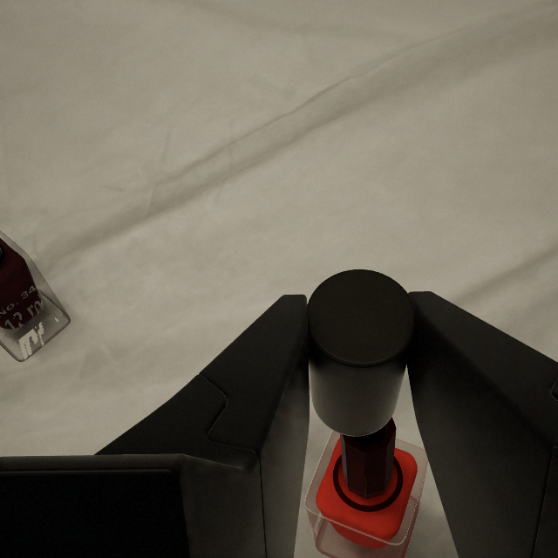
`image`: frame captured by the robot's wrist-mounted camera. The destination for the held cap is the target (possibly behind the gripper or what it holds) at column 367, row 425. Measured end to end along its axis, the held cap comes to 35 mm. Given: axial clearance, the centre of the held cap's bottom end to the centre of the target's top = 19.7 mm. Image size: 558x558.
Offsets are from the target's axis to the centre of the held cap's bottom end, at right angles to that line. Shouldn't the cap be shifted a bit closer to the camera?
No

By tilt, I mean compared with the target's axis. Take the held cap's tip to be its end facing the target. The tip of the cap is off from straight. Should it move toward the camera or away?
toward

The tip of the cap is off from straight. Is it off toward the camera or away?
away

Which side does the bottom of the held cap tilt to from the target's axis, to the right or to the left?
Left

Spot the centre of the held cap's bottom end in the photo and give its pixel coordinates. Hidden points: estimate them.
[354, 395]

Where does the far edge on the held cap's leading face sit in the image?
[353, 355]

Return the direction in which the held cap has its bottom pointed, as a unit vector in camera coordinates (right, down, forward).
[0.07, 0.51, 0.86]

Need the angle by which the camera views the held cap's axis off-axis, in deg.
20°

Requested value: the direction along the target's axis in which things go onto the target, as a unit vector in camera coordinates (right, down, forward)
[0.11, 0.60, 0.79]

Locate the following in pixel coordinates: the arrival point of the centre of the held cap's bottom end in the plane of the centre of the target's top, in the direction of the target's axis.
[355, 435]

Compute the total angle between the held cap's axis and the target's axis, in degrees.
7°

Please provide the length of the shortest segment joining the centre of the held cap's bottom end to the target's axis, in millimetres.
4 mm
